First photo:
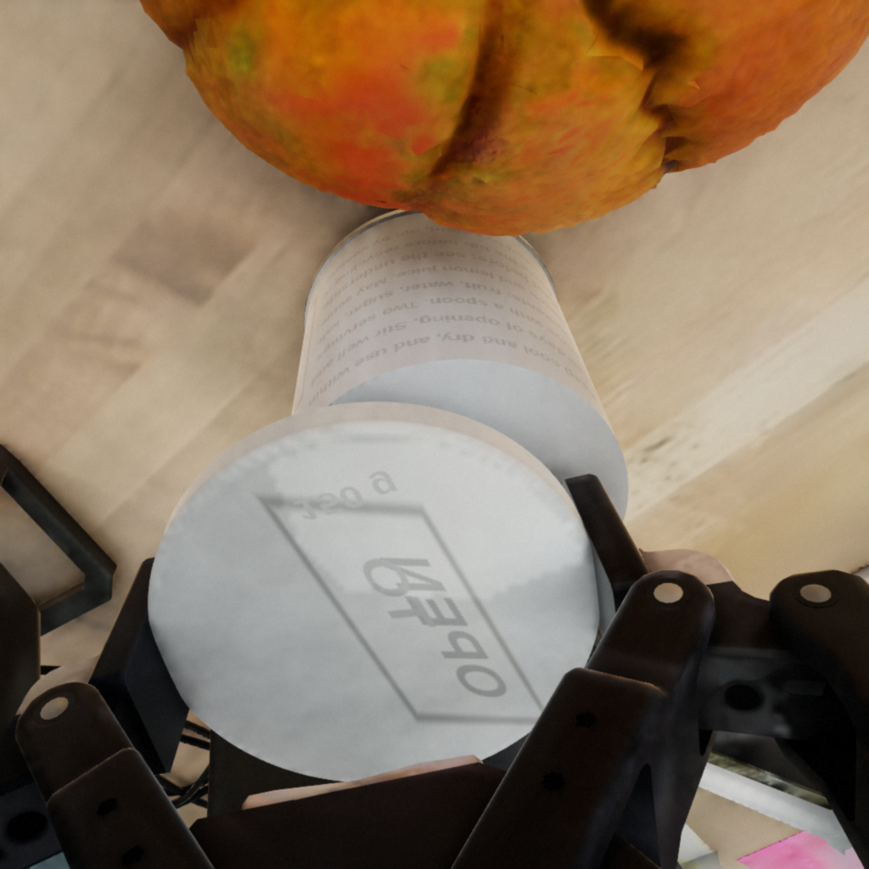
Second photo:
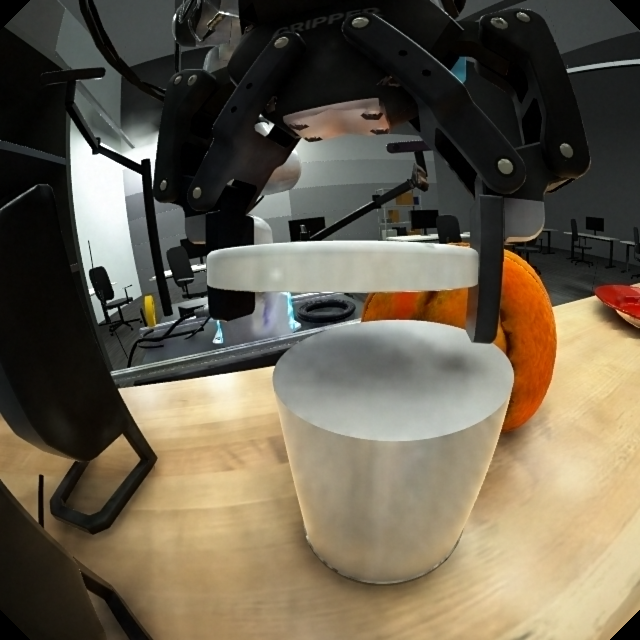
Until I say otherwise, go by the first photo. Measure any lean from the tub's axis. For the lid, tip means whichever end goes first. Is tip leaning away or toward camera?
away
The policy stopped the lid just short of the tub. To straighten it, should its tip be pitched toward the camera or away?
Its tip should be pitched toward the camera.
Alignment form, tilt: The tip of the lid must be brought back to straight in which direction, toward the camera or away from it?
The tip must be brought back 8° toward the camera.
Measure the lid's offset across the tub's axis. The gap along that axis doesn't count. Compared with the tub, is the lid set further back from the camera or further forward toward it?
Further forward
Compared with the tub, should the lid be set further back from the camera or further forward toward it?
Further back
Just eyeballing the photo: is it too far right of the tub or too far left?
It's too far left.
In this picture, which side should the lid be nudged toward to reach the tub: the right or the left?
It should be nudged toward the right.
